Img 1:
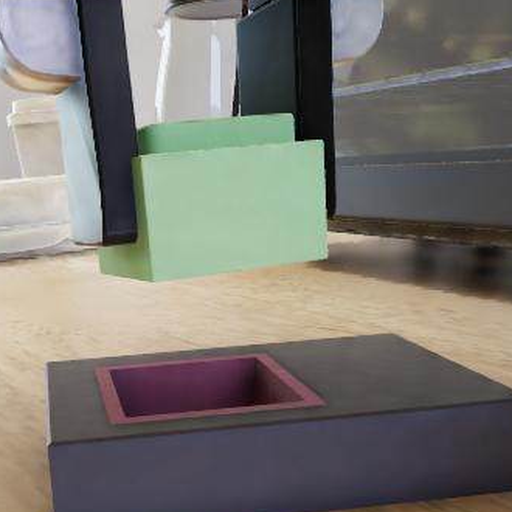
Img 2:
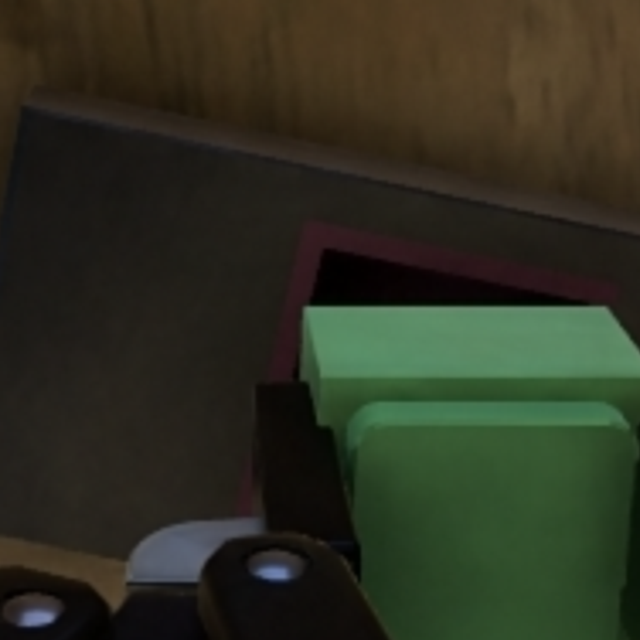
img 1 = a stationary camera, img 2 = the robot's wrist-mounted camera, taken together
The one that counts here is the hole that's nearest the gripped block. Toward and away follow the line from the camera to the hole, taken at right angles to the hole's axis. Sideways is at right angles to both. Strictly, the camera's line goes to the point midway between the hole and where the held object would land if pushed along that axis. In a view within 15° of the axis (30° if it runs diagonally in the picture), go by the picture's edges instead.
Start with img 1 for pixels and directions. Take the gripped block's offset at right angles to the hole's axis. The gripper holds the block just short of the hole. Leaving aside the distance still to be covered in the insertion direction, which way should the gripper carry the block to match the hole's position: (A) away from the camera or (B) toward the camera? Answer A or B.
A
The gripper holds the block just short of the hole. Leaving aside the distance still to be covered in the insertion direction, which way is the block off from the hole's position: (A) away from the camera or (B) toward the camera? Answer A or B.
B
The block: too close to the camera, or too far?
Too close
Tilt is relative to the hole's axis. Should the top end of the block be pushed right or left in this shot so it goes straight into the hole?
Right.
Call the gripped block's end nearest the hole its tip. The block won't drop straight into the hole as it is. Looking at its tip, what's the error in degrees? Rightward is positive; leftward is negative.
+3.0°
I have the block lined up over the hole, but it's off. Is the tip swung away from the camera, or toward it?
Toward the camera.
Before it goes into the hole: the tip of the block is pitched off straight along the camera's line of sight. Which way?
Toward the lens
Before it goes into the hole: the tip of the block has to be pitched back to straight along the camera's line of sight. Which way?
Away from the lens
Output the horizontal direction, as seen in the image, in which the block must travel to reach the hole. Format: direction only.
left
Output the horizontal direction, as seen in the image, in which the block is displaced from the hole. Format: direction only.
right
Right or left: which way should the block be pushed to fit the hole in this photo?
It should be pushed to the left.
